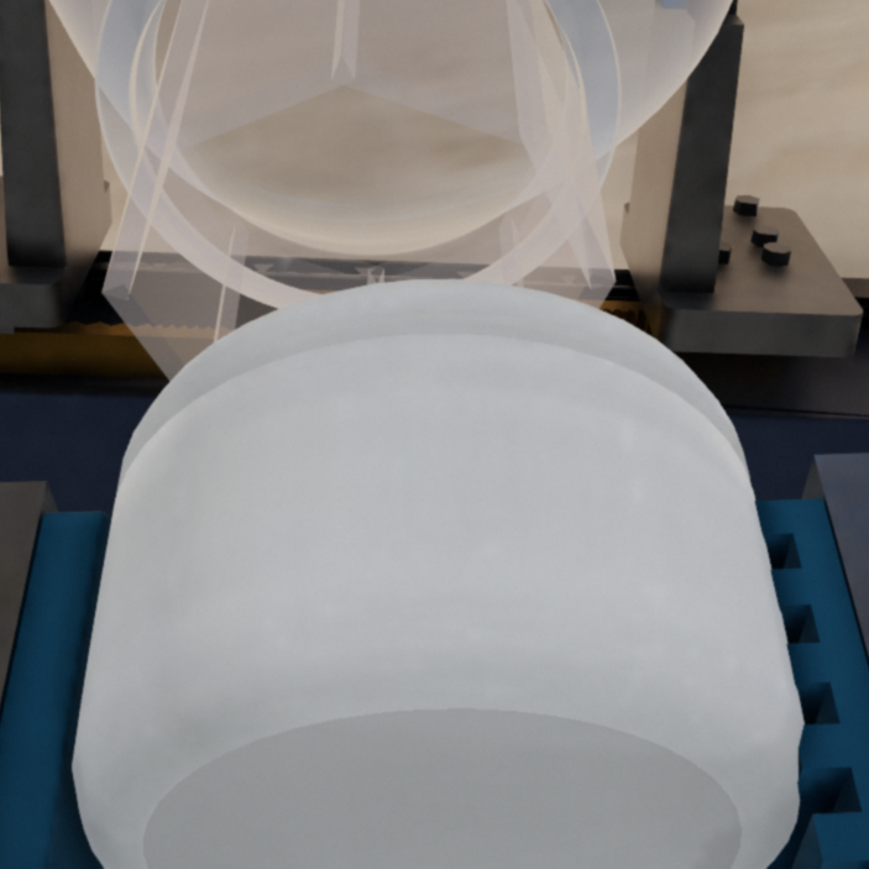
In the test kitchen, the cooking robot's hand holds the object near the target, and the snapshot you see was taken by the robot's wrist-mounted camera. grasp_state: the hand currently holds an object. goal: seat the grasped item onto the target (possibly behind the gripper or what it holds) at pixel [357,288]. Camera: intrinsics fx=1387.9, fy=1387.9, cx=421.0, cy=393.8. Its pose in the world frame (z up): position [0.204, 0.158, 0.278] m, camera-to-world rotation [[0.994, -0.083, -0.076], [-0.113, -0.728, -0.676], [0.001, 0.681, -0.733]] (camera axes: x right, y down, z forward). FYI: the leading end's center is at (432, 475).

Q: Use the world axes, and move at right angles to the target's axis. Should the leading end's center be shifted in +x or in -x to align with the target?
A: -x
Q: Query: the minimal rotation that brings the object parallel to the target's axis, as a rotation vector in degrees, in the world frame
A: [-5, 0, 0]
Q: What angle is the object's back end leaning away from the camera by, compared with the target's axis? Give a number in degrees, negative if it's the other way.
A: 5
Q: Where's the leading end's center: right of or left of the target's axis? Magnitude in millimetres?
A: right, 4.3 mm
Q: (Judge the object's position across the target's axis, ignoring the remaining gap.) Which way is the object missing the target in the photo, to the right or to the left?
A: It's missing it to the right.
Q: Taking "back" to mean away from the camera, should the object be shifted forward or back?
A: forward
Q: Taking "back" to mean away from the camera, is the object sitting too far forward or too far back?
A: too far back
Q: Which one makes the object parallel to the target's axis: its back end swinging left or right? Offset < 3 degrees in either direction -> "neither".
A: neither
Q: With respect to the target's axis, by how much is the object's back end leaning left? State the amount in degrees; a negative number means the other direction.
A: -1
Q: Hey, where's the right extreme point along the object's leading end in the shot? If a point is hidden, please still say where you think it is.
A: (720, 476)
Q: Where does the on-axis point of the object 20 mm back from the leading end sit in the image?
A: (441, 821)
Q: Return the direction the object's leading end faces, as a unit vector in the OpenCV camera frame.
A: [-0.02, -0.74, 0.68]
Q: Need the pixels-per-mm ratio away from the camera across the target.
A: 14.5
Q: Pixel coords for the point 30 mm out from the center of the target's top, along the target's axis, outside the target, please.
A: (331, 780)
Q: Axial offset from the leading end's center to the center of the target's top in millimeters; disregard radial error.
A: 6.3 mm
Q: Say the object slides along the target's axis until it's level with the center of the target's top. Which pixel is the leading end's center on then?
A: (431, 396)
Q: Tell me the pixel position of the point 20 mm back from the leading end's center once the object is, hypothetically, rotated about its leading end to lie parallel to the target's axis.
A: (435, 803)
